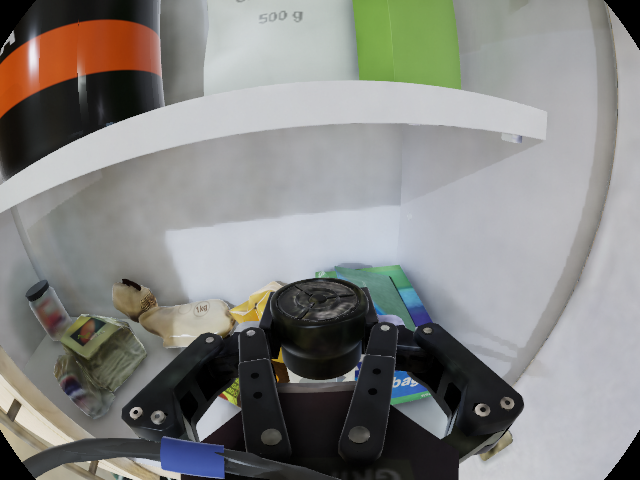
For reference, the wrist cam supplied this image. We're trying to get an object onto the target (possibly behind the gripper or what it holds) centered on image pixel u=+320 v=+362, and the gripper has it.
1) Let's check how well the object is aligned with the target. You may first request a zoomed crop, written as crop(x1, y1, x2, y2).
crop(230, 290, 380, 440)
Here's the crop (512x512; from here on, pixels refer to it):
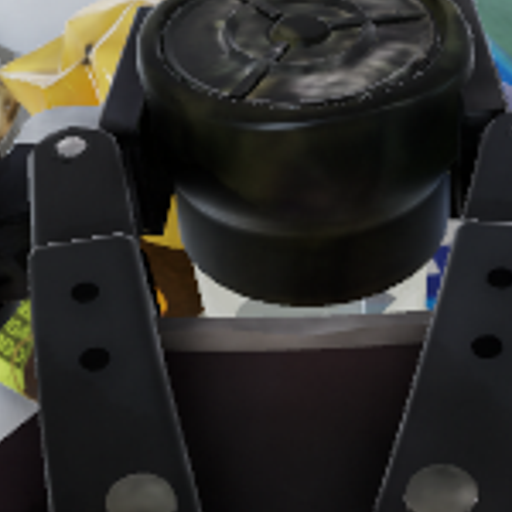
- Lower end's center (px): (313, 215)
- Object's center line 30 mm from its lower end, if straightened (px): (300, 96)

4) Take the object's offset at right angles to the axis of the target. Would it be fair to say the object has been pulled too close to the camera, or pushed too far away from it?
pushed

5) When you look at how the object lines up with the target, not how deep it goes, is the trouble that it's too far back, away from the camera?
Yes
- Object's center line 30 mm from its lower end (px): (302, 74)

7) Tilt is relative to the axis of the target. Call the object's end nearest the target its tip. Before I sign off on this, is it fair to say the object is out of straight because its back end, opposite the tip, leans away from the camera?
Yes
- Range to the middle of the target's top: 15.8 cm
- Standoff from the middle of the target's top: 4.3 mm
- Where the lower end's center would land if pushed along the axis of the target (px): (314, 229)
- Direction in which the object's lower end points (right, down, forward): [0.06, 0.96, 0.29]
